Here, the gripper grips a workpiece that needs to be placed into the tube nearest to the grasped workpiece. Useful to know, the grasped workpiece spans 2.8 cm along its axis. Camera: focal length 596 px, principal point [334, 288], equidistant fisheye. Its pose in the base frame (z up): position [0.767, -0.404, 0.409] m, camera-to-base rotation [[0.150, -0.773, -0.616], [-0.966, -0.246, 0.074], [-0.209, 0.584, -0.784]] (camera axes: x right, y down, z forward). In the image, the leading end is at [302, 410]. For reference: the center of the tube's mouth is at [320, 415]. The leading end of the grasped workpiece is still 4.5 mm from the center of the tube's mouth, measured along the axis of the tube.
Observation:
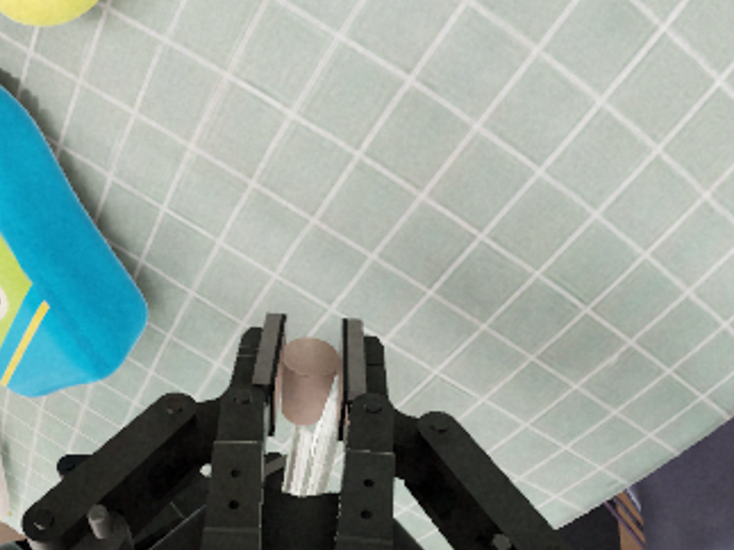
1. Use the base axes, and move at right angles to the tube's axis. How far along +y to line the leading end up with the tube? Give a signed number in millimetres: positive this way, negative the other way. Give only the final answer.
-6.5
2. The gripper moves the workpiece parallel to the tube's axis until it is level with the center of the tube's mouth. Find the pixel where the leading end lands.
[300, 418]
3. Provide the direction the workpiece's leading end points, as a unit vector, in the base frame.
[-1.00, -0.02, 0.04]
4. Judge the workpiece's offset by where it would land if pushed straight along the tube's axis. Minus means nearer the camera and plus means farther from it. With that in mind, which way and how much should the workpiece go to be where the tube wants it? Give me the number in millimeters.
+3.2 mm
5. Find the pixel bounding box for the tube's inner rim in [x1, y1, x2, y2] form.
[297, 398, 342, 433]
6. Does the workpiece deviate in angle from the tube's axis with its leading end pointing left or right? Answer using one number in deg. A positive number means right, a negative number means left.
1
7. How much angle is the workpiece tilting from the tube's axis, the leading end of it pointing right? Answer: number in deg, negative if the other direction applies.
1
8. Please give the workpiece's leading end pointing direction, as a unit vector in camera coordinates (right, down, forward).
[-0.14, 0.80, 0.58]
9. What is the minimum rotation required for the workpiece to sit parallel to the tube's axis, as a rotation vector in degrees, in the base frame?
[0, -3, -1]
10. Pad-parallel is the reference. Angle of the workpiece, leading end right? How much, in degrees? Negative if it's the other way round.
-4
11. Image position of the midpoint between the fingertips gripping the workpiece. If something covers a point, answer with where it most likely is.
[312, 350]
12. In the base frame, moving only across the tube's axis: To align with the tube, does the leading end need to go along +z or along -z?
-z
